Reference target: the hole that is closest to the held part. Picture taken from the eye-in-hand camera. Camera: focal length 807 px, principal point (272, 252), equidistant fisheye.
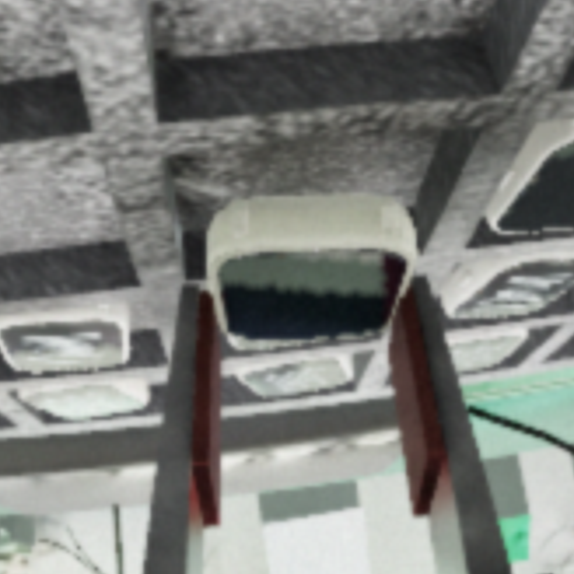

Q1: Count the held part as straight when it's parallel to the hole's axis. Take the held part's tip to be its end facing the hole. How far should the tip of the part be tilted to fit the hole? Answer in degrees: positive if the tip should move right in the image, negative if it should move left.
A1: -5°
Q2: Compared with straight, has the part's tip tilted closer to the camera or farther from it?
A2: Farther from the camera.
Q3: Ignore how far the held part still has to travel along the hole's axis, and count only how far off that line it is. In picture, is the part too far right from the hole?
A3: No
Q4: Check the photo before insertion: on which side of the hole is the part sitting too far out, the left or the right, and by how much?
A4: The left, 2.6 mm
